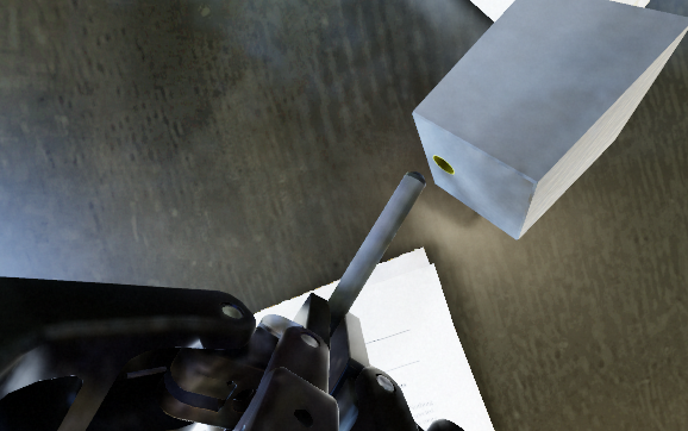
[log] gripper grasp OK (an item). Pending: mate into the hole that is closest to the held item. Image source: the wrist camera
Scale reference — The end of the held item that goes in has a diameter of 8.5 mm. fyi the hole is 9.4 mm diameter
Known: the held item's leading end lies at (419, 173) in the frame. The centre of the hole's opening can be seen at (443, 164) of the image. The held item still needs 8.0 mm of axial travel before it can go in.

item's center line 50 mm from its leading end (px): (348, 289)
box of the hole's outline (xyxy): [433, 155, 453, 173]
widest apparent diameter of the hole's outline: 26 px
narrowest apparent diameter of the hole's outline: 8 px
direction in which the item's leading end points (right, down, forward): [0.53, -0.85, 0.05]
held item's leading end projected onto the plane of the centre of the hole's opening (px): (434, 157)

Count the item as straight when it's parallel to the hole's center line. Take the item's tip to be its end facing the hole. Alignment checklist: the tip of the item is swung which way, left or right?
left

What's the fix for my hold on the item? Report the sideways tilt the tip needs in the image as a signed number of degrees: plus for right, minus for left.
11°

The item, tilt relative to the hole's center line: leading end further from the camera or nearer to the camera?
further

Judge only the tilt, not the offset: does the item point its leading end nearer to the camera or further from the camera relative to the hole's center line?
further

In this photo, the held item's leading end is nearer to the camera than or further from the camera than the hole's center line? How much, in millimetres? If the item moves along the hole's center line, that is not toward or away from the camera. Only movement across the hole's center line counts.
0 mm
